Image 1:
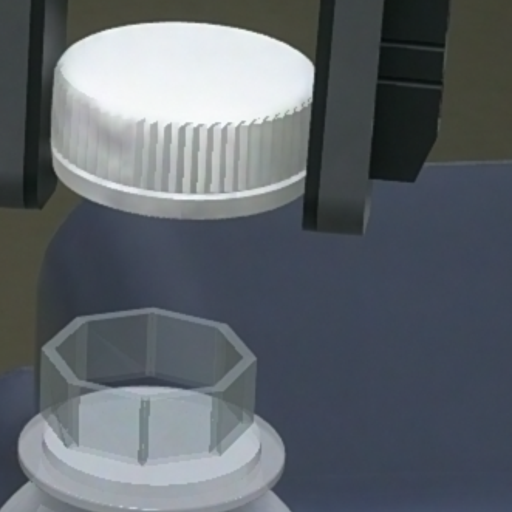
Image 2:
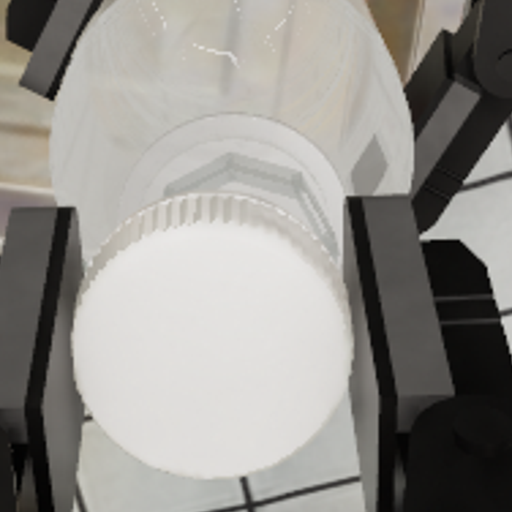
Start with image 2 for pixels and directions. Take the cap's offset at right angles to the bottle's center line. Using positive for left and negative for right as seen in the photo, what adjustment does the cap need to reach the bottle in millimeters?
-3.4 mm
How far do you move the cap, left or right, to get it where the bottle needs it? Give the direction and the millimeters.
3.4 mm right
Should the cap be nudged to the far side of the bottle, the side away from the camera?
Yes
